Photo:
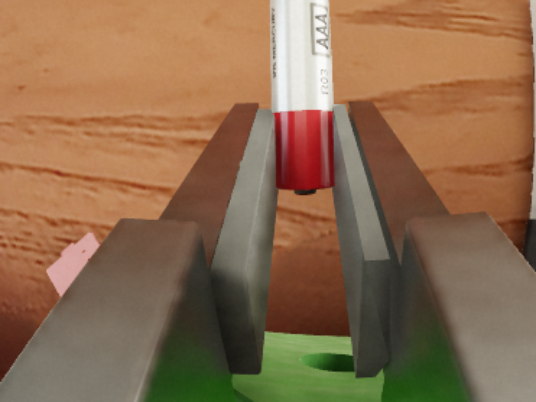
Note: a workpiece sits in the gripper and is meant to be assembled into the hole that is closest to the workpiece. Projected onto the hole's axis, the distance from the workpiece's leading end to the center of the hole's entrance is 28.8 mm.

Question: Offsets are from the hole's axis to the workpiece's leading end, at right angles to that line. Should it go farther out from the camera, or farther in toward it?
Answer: Farther out from the camera, 5.5 mm.

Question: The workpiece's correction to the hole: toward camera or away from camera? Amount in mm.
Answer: Away from camera, 5.5 mm.

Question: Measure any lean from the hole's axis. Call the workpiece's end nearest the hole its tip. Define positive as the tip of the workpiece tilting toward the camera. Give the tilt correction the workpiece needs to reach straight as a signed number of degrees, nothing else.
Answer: 13.4

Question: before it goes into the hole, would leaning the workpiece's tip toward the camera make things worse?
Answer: no

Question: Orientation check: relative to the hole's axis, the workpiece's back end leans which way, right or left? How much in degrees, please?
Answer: 6.4° left

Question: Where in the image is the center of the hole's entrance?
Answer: [337, 362]

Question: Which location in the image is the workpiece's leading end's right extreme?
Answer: [336, 193]

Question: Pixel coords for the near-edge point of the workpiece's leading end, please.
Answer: [303, 197]

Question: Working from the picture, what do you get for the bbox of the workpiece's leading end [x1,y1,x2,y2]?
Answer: [274, 191, 336, 197]

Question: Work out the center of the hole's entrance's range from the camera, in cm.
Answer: 7.9 cm

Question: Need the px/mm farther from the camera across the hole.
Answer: 1.4

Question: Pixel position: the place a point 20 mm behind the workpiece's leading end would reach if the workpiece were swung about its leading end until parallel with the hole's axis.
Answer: [315, 81]

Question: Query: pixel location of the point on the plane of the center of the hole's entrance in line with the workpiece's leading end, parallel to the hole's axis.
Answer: [288, 365]
